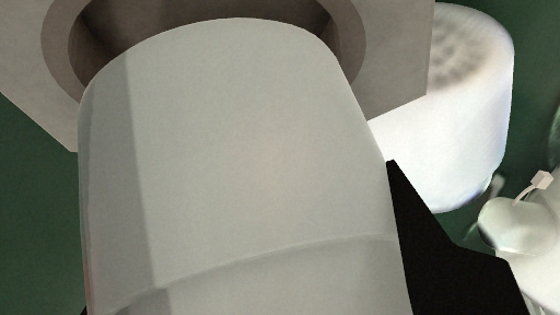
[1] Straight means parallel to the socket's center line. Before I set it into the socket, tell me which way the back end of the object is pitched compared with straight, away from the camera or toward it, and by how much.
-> Away from the camera by 3°

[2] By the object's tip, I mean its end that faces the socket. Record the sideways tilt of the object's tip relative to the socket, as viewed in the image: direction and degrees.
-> Left, 11°
